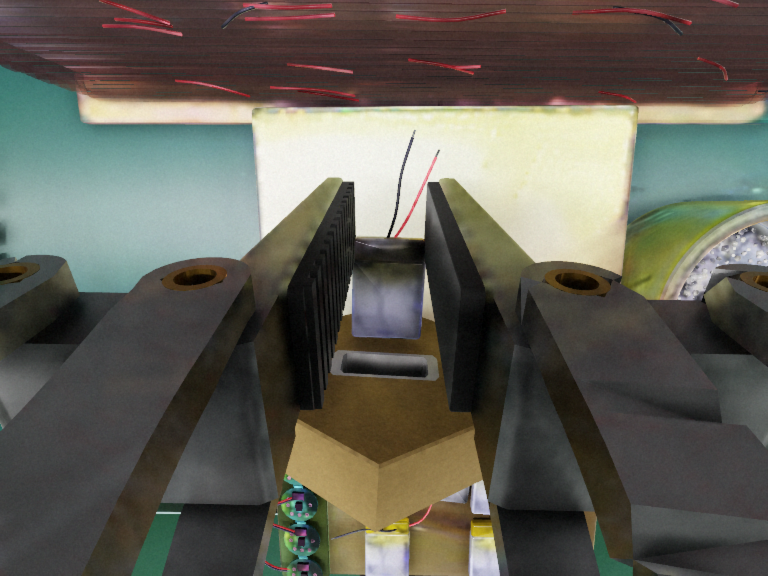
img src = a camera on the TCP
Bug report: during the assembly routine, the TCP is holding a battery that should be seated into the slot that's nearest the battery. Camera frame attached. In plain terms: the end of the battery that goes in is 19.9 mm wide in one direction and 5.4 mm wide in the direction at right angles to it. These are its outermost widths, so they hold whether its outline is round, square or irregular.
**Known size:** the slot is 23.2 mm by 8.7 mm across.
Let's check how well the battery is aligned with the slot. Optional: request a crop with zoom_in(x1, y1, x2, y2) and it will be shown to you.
zoom_in(170, 30, 560, 420)
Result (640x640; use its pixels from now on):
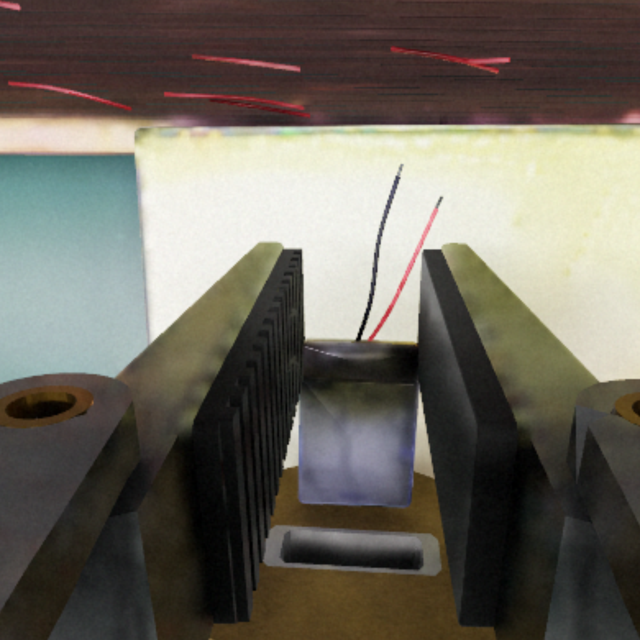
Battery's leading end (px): (354, 501)
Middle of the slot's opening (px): (352, 549)
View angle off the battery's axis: 64.5 degrees
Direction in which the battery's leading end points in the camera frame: [-0.04, 0.94, 0.33]
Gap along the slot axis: 1.7 mm
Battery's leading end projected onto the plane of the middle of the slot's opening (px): (354, 509)
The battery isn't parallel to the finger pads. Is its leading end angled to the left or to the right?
Left
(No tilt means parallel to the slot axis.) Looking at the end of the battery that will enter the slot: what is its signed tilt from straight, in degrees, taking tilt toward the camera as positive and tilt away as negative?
8.6°
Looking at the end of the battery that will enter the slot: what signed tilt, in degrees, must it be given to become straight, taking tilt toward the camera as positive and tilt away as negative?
-8.6°
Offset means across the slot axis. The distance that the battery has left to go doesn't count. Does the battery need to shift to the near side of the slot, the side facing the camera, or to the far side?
near
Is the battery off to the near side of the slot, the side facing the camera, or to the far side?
far
